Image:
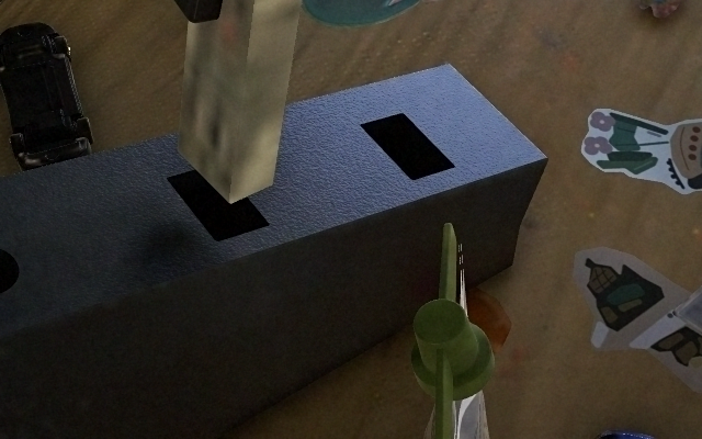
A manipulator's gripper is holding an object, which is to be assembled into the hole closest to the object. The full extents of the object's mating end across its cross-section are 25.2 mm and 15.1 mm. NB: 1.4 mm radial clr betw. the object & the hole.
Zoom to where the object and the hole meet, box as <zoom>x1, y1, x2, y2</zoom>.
<zoom>0, 0, 390, 390</zoom>
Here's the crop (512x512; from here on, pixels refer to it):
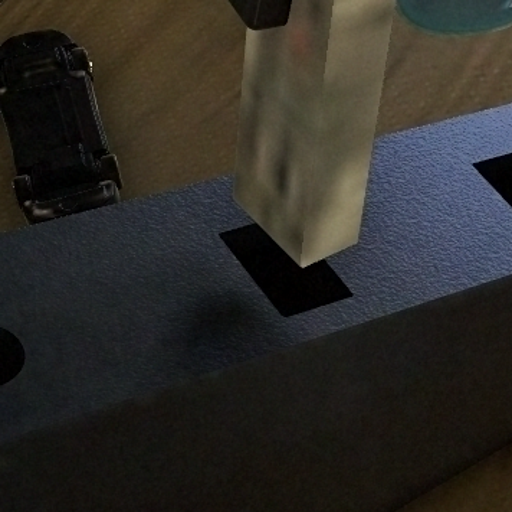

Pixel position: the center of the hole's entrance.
(285, 264)

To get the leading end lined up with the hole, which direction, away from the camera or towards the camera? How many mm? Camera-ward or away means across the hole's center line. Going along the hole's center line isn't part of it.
away, 0.1 mm

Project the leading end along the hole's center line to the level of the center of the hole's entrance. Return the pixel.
(285, 264)

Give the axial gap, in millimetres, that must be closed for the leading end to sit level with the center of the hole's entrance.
12.6 mm

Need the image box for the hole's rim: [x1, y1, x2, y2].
[217, 214, 354, 318]

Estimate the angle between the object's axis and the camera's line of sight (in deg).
47°

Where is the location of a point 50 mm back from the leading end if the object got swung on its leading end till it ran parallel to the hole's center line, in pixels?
(337, 23)

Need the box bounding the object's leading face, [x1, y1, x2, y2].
[230, 174, 359, 270]

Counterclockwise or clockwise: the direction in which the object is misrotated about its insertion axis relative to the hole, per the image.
counterclockwise

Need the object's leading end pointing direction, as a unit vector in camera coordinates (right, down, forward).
[-0.15, 0.70, 0.70]

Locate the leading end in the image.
(295, 220)

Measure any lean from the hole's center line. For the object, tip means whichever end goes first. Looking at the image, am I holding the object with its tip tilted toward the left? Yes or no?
No

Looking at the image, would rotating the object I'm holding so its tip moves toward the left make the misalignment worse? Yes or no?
No

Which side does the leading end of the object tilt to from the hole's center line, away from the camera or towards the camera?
away

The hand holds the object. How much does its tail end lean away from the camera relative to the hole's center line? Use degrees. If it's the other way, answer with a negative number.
-3

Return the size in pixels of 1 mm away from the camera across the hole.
3.1

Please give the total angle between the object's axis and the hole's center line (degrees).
5°
